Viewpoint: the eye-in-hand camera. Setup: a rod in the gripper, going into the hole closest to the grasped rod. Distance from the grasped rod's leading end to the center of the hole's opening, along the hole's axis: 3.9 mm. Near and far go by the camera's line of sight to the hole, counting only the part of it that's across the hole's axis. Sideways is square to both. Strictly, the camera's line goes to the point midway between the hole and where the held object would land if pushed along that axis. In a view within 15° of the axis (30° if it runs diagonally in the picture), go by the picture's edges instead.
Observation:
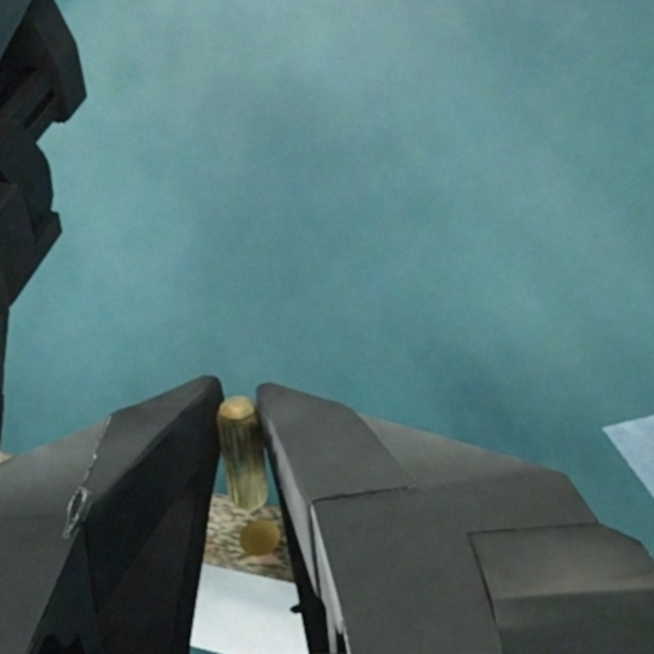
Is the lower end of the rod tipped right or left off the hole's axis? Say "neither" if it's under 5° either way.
left
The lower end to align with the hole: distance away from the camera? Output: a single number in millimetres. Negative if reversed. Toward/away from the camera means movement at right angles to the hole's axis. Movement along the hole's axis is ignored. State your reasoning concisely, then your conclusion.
Lower end at [249, 499], hole at [259, 537]
Gap along the axis ≈ 3.9 mm
Pushed straight in, it lands at [253, 509]
Its miss has a component of 27.9 px away from the camera
Scale that way ≈ 4.32 px/mm
Offset = 27.9 / 4.32 = 6.5 mm
Final answer: -6.5
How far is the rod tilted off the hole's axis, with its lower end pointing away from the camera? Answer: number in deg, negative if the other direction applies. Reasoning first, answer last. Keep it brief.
Lower end at [249, 499]
20 mm back along its center line: [239, 426]
If it were straight, that would be at [224, 440]
The difference has a component of 8.4 px away from the camera
At about 4.38 px/mm, that's 8.4 / 4.38 = 1.9 mm
Its tail end leans asin(1.9 / 20) = 5° that way, so its lower end points towards the camera
Final answer: -5
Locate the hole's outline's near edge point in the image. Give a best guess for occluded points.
[266, 554]
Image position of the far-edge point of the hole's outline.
[252, 521]
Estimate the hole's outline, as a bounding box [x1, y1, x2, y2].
[238, 519, 279, 556]
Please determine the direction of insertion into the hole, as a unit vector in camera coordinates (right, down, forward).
[0.21, 0.60, 0.77]
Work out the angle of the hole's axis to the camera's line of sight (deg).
32
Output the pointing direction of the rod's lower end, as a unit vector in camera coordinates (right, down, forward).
[0.08, 0.72, 0.68]
